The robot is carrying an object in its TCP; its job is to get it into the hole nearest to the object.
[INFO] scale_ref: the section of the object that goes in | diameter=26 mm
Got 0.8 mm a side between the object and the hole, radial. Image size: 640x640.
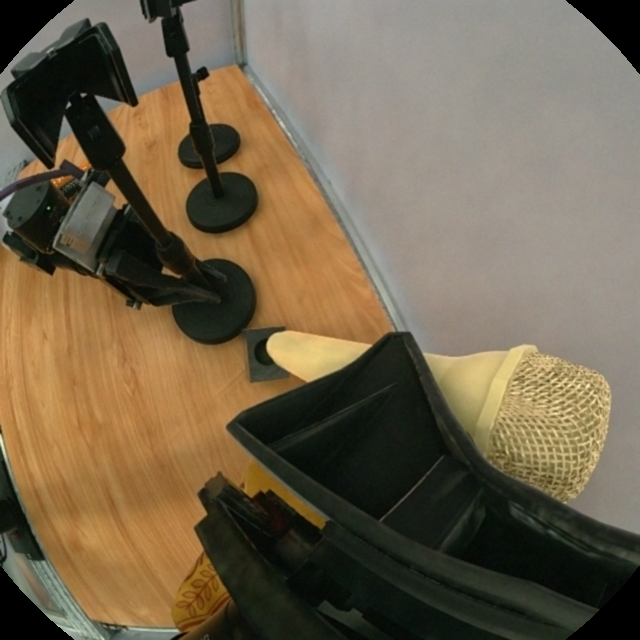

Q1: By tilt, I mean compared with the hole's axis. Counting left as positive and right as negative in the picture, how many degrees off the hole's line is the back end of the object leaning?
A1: -4°
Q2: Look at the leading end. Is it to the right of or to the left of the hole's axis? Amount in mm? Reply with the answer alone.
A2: 3 mm right
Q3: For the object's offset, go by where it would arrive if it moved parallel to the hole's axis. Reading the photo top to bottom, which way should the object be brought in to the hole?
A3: Toward the bottom
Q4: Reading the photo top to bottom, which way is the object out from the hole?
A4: Toward the top
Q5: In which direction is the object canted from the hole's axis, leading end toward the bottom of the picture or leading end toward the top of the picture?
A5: up
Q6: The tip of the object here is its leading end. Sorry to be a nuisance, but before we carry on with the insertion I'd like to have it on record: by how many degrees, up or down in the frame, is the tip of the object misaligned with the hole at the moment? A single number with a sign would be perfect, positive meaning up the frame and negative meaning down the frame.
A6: +4°
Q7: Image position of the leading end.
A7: (279, 346)
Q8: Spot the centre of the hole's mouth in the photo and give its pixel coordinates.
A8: (267, 352)
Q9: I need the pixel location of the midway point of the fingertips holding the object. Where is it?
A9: (428, 372)
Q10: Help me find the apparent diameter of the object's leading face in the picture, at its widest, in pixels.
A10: 28
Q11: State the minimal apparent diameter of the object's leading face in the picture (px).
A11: 25
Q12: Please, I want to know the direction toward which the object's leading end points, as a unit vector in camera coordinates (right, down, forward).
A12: [-0.49, -0.05, 0.87]
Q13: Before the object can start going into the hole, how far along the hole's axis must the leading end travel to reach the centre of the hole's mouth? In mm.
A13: Hard to tell when looking along the axis: probably 28 to 57 mm. A side view would settle it.
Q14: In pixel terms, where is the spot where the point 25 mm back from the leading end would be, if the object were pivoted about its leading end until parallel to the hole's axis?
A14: (288, 347)
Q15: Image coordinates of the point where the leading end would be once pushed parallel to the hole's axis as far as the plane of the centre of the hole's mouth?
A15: (270, 344)
